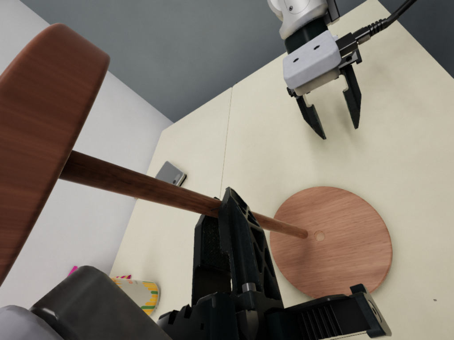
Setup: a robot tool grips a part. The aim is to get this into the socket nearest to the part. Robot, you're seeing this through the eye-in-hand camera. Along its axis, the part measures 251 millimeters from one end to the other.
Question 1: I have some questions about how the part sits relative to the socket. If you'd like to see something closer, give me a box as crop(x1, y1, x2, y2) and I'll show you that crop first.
crop(240, 180, 340, 280)
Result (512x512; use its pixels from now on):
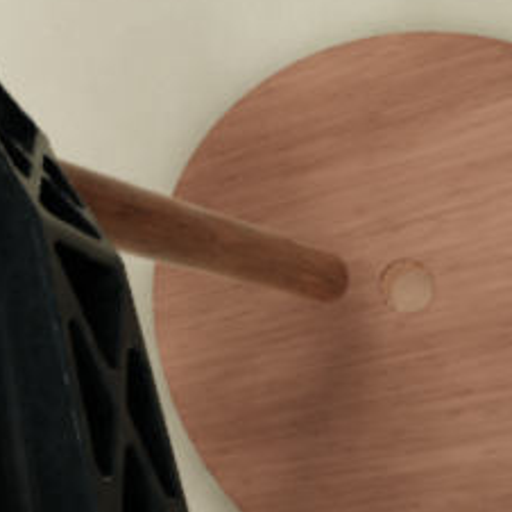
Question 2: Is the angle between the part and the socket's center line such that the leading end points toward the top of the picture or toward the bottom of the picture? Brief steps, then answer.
Leading end at [324, 276]
50 mm back along its center line: [228, 248]
If it were straight, that would be at [240, 216]
The difference has a component of 28.3 px toward the bottom of the picture
At about 4.92 px/mm, that's 28.3 / 4.92 = 5.8 mm
Its tail end leans asin(5.8 / 50) = 7° that way, so its leading end points toward the top of the picture
=> Up
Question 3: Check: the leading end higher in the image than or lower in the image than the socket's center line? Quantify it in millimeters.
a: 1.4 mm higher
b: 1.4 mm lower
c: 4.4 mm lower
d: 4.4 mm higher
c
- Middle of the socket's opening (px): [406, 286]
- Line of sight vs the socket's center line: 19°
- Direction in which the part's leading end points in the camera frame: [0.66, 0.34, 0.67]
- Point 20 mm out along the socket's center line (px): [382, 266]
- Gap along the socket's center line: 35.7 mm
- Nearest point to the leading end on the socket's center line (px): [362, 249]
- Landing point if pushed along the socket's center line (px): [371, 310]
